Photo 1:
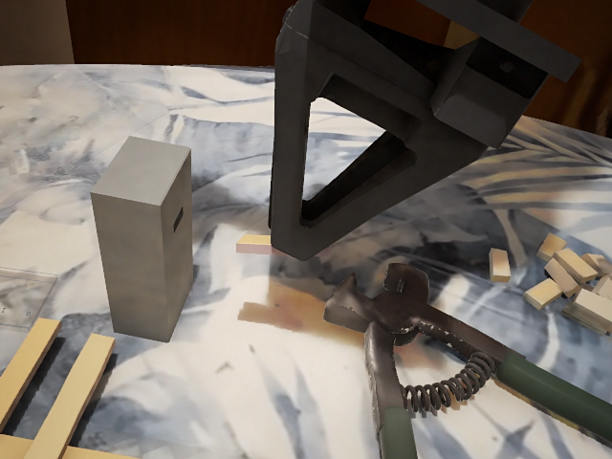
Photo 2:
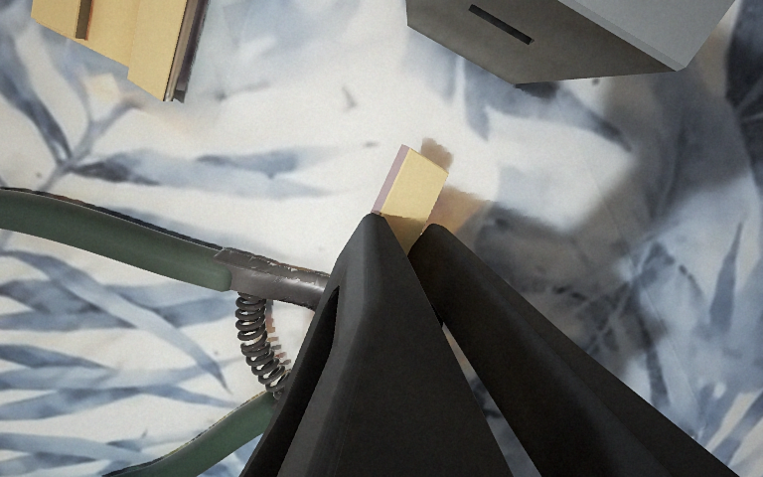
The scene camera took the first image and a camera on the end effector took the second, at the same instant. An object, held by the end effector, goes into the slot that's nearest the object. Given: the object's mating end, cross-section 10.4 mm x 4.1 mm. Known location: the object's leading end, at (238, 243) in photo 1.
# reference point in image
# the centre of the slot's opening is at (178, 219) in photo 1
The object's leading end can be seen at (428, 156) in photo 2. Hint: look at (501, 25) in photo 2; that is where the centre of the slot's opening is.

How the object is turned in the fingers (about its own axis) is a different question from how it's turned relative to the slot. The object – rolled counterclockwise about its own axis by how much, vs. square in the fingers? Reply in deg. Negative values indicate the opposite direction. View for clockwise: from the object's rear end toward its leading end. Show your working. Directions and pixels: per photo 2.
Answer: Across its leading end, its midline runs from (406, 145) to (448, 166)
Square in the fingers, that would run from (404, 144) to (450, 166)
So it's rolled about 9° clockwise
Answer: -9
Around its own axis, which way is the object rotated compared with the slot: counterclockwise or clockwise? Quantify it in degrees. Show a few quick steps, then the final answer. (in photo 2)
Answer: Across its leading end, its midline runs from (406, 145) to (448, 166)
Matched to the slot, that would run from (403, 144) to (452, 167)
So it's rolled about 24° clockwise
Answer: clockwise, 24°
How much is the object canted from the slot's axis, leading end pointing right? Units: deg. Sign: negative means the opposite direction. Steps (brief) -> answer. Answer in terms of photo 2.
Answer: Leading end at (428, 156)
10 mm back along its center line: (405, 204)
If it were straight, that would be at (403, 201)
The difference has a component of 3.3 px right
At about 5.14 px/mm, that's 3.3 / 5.14 = 0.6 mm
Its rear end leans asin(0.6 / 10) = 3° that way, so its leading end points left
Answer: -3
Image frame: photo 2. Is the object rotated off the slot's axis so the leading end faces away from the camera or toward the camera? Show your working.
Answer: Leading end at (428, 156)
10 mm back along its center line: (405, 204)
If it were straight, that would be at (403, 201)
The difference has a component of 1.9 px toward the camera
At about 1.27 px/mm, that's 1.9 / 1.27 = 1.5 mm
Its rear end leans asin(1.5 / 10) = 9° that way, so its leading end points away from the camera
Answer: away
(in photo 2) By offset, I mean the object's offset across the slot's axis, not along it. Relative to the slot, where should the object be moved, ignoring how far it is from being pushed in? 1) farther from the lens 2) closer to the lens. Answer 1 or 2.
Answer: 2
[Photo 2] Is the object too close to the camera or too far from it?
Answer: Too far
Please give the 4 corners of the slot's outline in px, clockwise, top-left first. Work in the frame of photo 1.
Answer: (182, 205), (183, 214), (173, 234), (173, 224)
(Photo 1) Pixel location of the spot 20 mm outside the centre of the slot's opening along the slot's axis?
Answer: (231, 229)
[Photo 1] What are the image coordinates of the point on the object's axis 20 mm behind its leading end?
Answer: (291, 245)
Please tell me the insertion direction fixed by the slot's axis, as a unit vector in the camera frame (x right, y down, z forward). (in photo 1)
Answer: [-0.98, -0.19, 0.03]
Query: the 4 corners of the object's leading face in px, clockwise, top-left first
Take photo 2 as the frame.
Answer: (401, 143), (411, 147), (453, 168), (443, 163)
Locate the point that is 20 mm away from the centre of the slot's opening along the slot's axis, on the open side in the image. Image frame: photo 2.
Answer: (435, 145)
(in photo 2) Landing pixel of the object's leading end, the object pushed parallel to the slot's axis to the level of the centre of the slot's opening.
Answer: (495, 32)
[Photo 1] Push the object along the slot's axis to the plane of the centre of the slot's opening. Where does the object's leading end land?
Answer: (179, 231)
